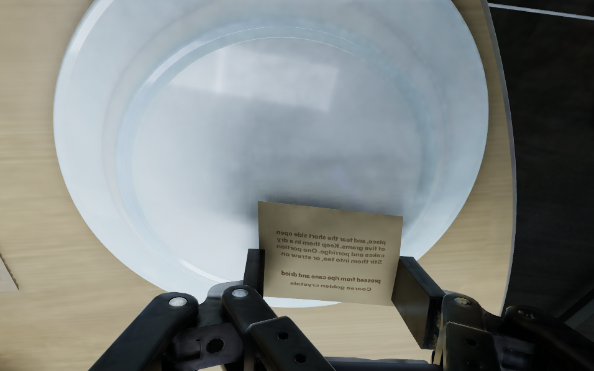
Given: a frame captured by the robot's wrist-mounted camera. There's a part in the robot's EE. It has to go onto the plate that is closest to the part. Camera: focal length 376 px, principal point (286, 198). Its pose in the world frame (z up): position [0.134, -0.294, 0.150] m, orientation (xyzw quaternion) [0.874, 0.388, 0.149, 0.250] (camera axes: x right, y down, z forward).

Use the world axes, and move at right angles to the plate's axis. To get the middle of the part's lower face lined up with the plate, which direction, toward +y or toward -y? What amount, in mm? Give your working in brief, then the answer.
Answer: Move to the right ≈ -15.1 mm, along [0.53, 0.85, 0.00]
Move further from the camera ≈ -28.2 mm, along [0.85, -0.53, 0.00]
y: -15.1 × 0.85 + -28.2 × -0.53 = 2.1 mm
Final answer: +y, 2.1 mm
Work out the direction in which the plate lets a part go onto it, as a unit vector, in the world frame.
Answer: [0.00, 0.00, -1.00]
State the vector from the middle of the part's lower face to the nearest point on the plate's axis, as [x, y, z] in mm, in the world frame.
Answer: [-31.9, 2.0, 0.0]
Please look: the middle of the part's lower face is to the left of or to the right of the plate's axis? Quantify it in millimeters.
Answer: right, 15.1 mm
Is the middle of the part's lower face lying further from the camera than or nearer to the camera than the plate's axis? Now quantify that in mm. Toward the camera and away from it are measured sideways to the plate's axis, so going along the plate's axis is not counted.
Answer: further, 28.2 mm
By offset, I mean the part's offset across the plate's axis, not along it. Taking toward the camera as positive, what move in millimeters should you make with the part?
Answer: 28.2 mm
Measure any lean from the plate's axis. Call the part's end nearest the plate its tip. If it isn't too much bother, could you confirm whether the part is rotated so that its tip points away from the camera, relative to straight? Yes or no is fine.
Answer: Yes
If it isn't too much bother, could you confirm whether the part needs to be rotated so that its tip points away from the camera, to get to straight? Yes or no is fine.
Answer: No
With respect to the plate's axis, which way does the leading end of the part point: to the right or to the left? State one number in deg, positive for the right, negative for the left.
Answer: 1
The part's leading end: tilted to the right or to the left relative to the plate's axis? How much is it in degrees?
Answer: right, 1 degree
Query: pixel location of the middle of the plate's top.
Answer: (279, 186)
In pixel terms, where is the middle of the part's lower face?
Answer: (326, 255)
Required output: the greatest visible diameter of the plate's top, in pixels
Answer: 330 px
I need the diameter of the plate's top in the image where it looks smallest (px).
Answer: 287 px
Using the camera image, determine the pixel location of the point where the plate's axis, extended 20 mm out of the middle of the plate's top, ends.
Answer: (282, 213)
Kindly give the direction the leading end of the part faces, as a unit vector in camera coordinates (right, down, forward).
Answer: [-0.01, -0.37, 0.93]
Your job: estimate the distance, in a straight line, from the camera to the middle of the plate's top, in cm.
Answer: 16.3 cm
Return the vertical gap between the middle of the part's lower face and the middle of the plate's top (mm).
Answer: 17.0 mm
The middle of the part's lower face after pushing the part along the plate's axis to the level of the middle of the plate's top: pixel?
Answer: (321, 230)
